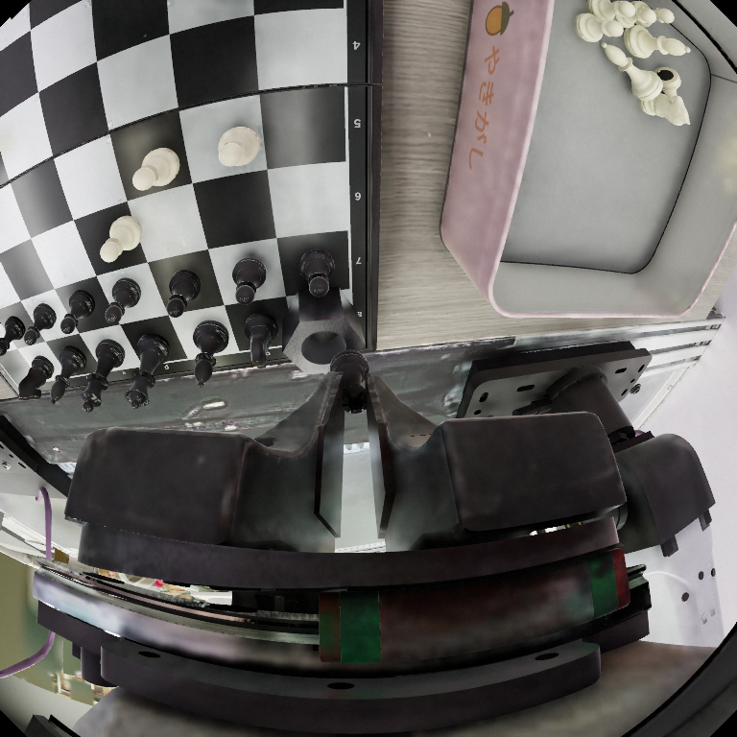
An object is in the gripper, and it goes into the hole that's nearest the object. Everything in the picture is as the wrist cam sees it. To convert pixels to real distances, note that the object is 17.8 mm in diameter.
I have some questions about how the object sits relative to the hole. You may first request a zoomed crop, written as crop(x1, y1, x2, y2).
crop(250, 300, 420, 470)
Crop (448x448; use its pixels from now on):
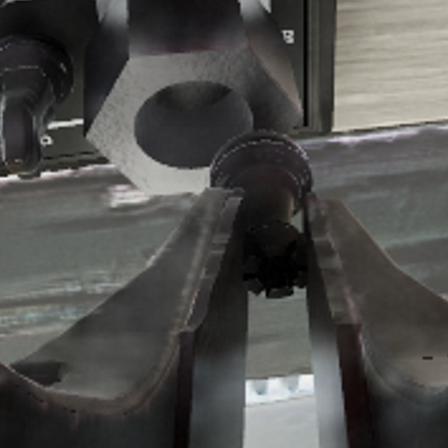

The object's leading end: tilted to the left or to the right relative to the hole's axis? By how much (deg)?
Right, 0.5°

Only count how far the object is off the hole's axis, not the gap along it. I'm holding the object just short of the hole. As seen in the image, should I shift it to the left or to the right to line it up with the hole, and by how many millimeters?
To the left, 10 mm

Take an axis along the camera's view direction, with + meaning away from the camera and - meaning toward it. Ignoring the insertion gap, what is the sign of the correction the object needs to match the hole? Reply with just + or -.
-

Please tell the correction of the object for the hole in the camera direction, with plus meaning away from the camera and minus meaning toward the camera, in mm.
-6 mm

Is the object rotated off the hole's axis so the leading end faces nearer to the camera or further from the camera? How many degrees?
Further, 10.7°

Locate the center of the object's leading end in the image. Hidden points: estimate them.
[259, 170]

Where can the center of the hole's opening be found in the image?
[193, 126]

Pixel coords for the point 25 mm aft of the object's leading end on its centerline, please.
[275, 263]

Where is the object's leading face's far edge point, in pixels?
[263, 209]

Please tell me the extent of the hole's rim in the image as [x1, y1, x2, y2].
[133, 80, 252, 169]

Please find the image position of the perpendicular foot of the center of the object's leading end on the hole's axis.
[196, 154]

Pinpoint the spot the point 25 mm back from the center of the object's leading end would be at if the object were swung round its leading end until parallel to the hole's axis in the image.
[279, 283]
